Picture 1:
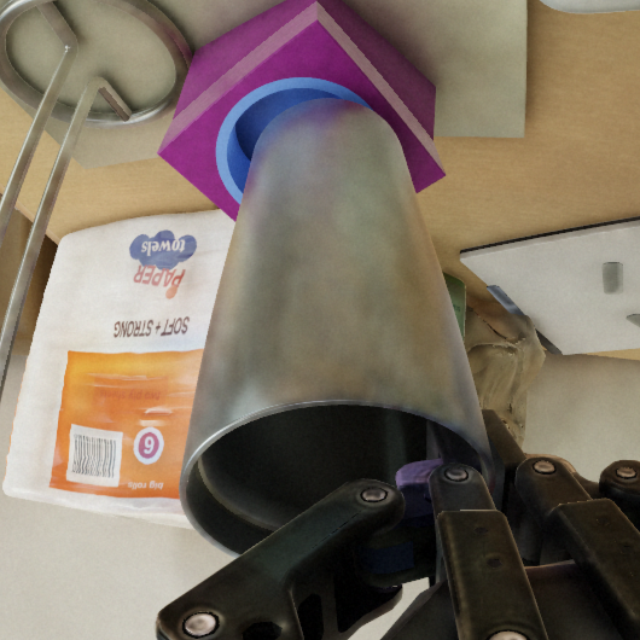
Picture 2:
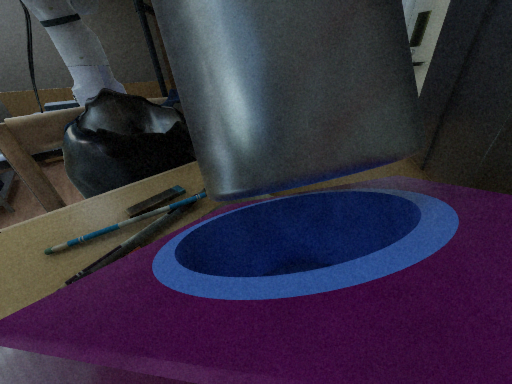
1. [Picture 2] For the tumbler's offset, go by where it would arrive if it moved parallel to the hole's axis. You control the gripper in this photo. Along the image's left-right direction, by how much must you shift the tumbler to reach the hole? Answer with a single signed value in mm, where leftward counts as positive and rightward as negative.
+9 mm
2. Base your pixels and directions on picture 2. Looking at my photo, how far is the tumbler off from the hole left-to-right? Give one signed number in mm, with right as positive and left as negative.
+9 mm
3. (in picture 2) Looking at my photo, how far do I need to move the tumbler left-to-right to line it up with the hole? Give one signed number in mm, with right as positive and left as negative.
-9 mm
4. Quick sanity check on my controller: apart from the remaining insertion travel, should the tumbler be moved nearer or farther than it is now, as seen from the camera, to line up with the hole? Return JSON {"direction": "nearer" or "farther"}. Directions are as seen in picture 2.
{"direction": "nearer"}
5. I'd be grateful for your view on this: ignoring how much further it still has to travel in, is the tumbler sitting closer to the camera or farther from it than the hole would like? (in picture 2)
farther
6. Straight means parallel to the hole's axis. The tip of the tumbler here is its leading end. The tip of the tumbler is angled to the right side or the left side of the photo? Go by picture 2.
It is angled to the right side.
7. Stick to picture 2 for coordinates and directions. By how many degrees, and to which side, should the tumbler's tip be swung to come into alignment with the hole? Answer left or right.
2.0 degrees, left
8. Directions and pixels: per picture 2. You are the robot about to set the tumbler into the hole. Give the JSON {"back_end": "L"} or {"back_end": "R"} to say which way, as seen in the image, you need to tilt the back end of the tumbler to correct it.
{"back_end": "R"}
